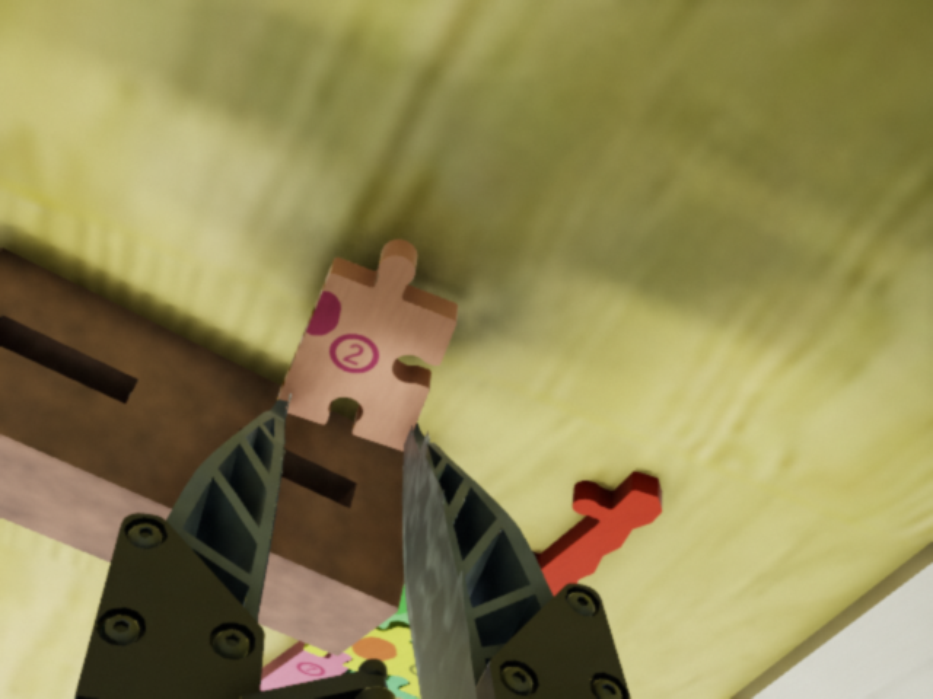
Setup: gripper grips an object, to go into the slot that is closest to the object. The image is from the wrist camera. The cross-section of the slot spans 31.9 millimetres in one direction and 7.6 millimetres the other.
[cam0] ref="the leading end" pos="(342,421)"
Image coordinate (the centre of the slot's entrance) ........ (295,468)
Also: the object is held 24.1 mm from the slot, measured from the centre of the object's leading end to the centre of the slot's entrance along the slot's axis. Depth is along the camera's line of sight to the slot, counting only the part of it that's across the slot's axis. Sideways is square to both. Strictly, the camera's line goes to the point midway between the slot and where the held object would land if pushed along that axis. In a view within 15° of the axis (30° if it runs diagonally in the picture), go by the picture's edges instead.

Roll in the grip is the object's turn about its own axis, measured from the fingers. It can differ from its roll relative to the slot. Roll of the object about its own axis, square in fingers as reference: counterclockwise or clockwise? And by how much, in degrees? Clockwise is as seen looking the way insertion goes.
clockwise, 6 degrees
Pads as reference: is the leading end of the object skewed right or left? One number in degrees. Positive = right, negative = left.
-4
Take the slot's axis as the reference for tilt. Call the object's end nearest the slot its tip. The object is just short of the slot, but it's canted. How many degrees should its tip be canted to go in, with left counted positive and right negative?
+13°
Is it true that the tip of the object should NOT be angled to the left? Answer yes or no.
no
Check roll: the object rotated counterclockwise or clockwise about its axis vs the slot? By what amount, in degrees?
counterclockwise, 1 degree
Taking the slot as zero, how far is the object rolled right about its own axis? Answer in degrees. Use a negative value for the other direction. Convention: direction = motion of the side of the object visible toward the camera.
+1
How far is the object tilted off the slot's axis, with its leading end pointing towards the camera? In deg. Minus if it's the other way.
+7
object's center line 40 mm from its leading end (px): (406,285)
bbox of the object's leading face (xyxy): [274, 390, 406, 452]
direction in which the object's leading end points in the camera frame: [-0.39, 0.72, 0.57]
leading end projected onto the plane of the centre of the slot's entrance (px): (298,470)
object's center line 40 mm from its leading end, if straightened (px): (431,323)
